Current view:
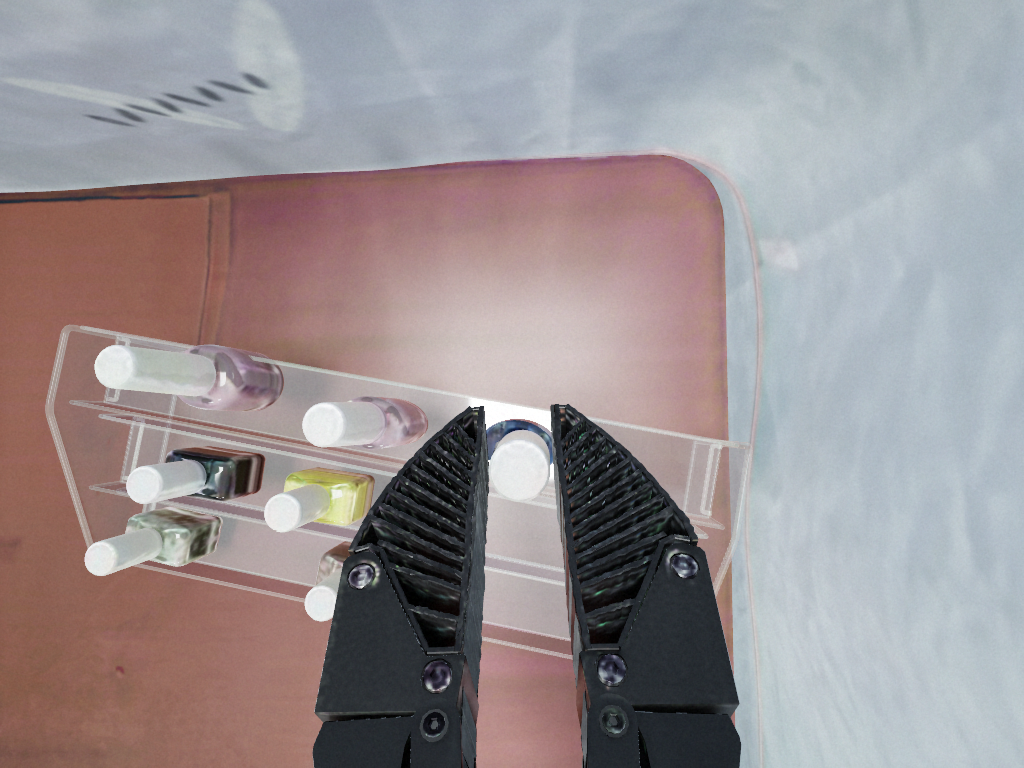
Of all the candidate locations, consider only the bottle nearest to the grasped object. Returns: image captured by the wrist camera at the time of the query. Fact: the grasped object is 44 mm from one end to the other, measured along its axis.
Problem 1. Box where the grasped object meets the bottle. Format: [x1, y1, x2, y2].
[450, 380, 580, 510]
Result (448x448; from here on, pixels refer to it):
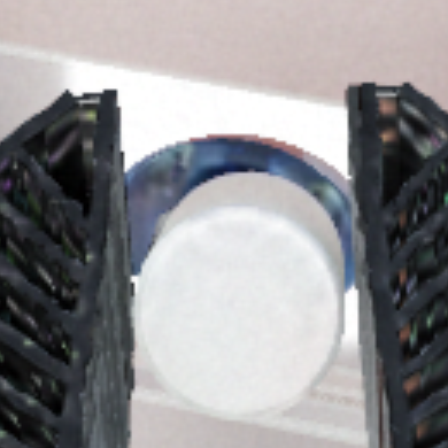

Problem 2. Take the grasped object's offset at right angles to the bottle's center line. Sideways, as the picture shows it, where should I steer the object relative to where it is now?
Further left

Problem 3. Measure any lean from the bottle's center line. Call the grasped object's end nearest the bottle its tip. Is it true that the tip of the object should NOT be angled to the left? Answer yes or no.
yes

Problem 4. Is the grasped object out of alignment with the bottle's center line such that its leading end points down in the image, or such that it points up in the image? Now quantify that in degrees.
0 degrees
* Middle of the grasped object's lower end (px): (249, 265)
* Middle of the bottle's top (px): (211, 260)
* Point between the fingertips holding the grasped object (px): (238, 195)
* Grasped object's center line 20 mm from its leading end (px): (245, 284)
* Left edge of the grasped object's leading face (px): (156, 265)

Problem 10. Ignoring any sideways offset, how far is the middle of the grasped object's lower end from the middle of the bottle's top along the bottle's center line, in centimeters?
Can't tell exactly from nearly end-on: probably 0.00 to 1.30 cm. A look from the side would help.
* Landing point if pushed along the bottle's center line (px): (252, 261)
